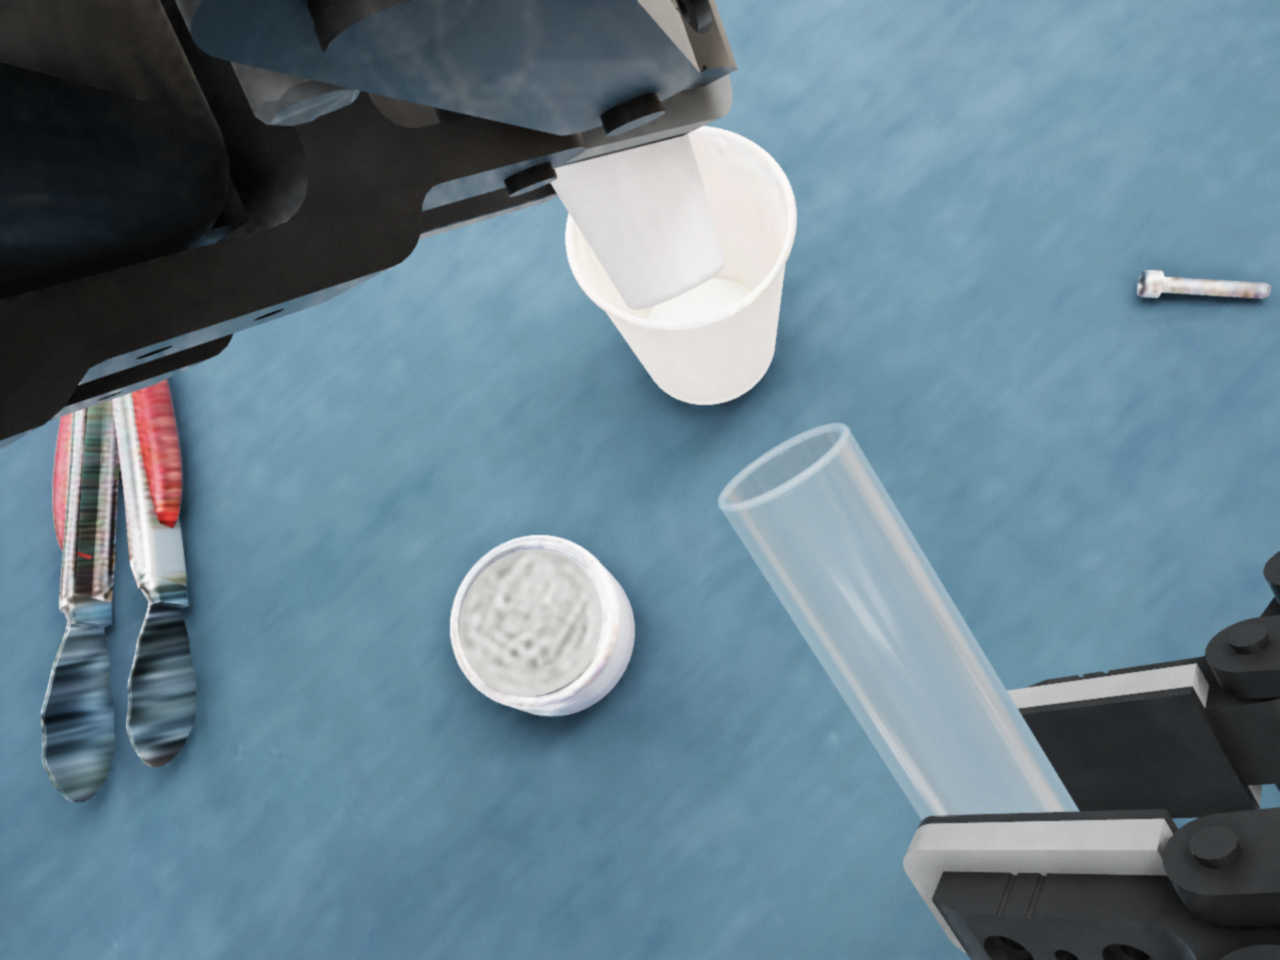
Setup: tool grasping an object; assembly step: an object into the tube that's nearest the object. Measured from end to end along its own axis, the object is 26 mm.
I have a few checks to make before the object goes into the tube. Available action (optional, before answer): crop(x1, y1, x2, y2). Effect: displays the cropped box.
crop(430, 40, 960, 570)
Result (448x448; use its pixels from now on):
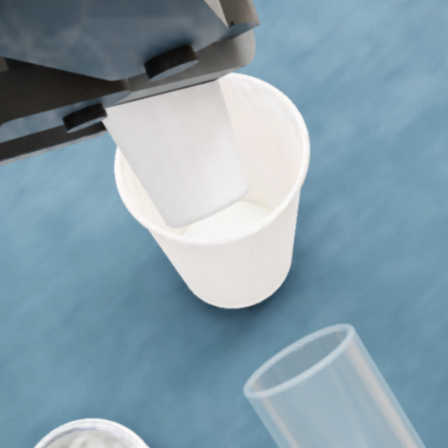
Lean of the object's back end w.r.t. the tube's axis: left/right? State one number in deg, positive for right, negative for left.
8
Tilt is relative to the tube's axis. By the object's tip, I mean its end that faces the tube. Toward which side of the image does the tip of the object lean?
Left
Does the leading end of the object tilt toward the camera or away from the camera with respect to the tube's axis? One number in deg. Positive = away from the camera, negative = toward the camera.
6
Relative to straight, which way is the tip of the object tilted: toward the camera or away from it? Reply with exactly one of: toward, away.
away
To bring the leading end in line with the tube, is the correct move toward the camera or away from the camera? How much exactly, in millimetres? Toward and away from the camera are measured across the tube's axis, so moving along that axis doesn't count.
toward, 5.6 mm
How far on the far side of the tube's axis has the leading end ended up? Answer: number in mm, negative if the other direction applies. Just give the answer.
5.6
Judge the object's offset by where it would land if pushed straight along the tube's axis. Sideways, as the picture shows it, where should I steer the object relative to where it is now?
Further left
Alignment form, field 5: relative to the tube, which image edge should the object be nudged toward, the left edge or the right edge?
Left edge
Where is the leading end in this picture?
x=209, y=209
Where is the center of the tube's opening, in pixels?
x=296, y=357
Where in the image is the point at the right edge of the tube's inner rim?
x=345, y=327
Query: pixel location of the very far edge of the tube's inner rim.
x=289, y=346
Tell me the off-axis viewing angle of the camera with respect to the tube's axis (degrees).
76 degrees
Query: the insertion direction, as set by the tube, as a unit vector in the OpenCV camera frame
[0.54, 0.82, 0.19]
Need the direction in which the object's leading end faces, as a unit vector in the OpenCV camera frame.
[0.42, 0.85, 0.30]
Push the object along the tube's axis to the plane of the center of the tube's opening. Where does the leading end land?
x=296, y=348
